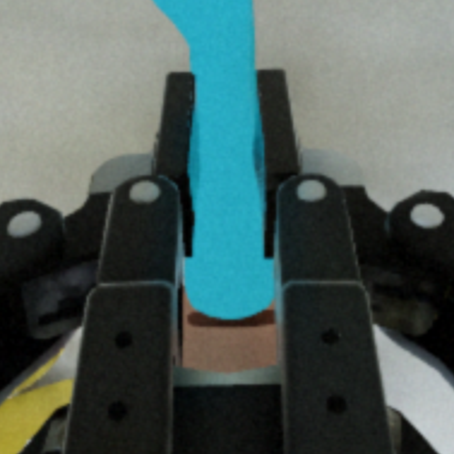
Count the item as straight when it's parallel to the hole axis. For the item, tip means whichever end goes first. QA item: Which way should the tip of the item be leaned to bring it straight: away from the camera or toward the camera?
The tip should be leaned 14° toward the camera.

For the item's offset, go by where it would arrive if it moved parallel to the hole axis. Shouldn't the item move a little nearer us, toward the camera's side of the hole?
No

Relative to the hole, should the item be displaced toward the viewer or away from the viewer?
Away from the viewer

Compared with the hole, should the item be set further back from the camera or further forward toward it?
Further back
